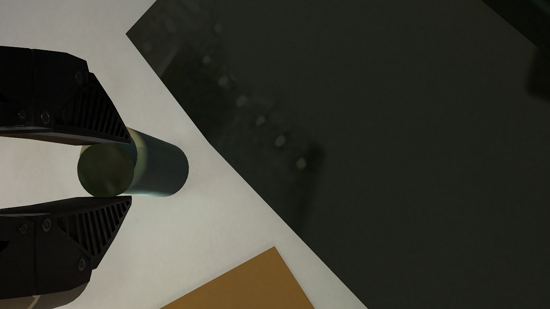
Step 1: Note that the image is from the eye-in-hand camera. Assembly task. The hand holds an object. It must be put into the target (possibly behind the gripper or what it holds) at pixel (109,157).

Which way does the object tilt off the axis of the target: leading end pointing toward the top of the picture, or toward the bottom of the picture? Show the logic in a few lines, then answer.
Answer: Leading end at [109, 169]
10 mm back along its center line: [97, 172]
If it were straight, that would be at [97, 167]
The difference has a component of 5.0 px toward the bottom of the picture
At about 2.2 px/mm, that's 5.0 / 2.2 = 2.3 mm
Its rear end leans asin(2.3 / 10) = 13° that way, so its leading end points toward the top of the picture
Answer: Up
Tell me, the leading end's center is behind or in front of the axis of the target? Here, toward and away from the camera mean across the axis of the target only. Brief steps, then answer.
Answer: Leading end at [109, 169], target at [109, 157]
Gap along the axis ≈ 24.7 mm
Pushed straight in, it lands at [136, 174]
Its miss has a component of 29.9 px toward the viewer
Scale that way ≈ 1.66 px/mm
Offset = 29.9 / 1.66 = 18.0 mm
Answer: In front
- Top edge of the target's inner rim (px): [117, 128]
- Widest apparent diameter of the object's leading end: 54 px
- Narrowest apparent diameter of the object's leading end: 48 px
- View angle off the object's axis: 33°
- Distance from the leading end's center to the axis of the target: 19.1 mm
